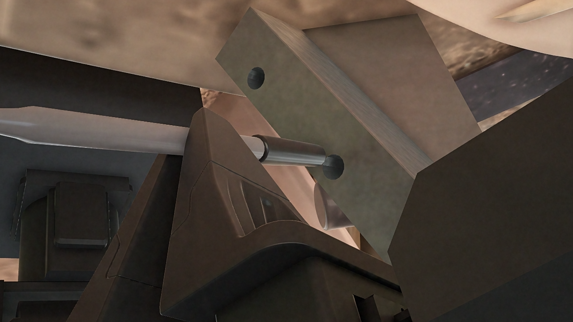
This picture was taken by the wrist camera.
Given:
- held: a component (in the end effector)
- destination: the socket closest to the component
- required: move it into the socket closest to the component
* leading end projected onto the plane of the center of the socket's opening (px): (336, 159)
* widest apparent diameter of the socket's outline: 26 px
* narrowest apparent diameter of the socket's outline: 22 px

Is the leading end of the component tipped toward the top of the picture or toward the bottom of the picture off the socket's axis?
up

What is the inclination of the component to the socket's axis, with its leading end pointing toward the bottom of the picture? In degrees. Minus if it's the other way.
-1.9
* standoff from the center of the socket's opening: 13 mm
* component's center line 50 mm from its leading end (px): (242, 147)
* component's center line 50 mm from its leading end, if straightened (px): (227, 139)
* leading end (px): (317, 155)
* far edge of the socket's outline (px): (322, 165)

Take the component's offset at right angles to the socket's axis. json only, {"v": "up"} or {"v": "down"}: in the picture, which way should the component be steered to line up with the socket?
{"v": "down"}
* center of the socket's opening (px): (333, 167)
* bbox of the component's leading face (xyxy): [308, 145, 327, 166]

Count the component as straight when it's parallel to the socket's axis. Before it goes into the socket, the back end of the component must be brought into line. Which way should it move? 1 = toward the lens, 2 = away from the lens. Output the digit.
2

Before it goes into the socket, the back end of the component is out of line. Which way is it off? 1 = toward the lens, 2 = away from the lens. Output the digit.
1

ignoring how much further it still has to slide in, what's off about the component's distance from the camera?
it's too close

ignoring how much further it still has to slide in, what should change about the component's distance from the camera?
make it farther
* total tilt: 7.7°
